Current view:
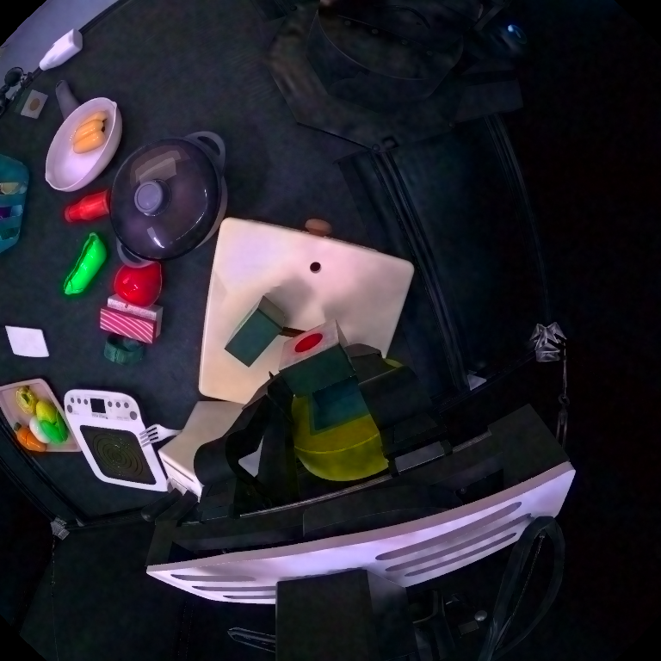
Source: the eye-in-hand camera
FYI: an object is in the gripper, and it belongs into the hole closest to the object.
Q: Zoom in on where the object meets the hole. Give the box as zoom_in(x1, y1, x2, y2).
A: zoom_in(230, 320, 390, 480)
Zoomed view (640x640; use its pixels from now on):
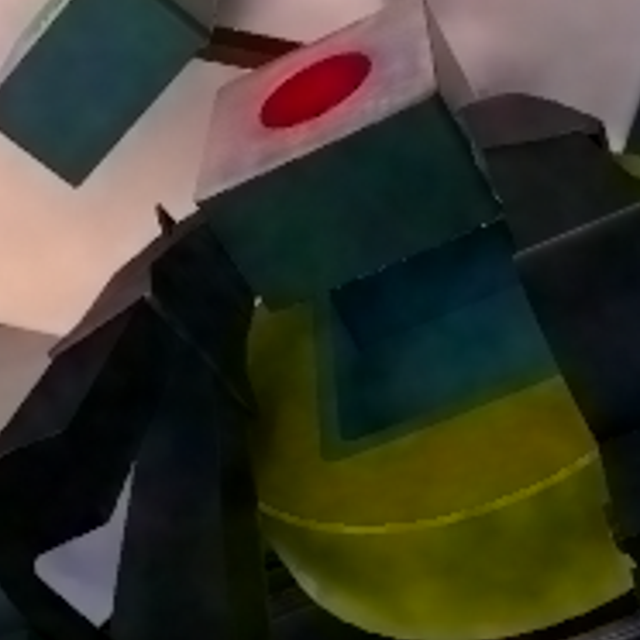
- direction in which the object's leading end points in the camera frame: [0.44, 0.82, 0.38]
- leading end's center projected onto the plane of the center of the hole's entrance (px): [414, 270]
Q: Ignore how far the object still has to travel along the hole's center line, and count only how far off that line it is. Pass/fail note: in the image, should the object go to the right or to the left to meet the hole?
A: To the right
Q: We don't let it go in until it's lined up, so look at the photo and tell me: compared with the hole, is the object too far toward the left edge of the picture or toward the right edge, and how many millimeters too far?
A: Toward the left edge, 2.7 mm
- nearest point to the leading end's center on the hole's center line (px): [420, 240]
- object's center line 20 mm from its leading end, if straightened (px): [326, 92]
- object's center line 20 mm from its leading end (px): [318, 97]
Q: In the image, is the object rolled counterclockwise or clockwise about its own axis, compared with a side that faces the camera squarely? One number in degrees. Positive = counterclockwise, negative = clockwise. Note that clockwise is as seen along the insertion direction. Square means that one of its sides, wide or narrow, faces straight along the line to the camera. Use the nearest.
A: -14
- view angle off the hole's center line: 56°
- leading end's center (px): [380, 202]
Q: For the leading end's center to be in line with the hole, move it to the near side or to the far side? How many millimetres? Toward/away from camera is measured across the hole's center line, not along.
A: near side, 15.8 mm
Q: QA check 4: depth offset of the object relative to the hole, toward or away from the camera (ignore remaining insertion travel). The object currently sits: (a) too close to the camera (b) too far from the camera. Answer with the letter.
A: b
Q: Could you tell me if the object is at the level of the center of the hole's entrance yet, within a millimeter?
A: no
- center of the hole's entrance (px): [456, 312]
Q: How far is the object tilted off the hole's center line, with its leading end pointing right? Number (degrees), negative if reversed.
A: +4
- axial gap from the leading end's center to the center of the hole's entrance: 13.6 mm
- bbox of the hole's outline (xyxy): [328, 197, 613, 445]
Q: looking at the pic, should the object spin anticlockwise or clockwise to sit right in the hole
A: anticlockwise
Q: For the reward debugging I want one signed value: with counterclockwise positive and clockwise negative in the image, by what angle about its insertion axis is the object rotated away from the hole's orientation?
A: -4°
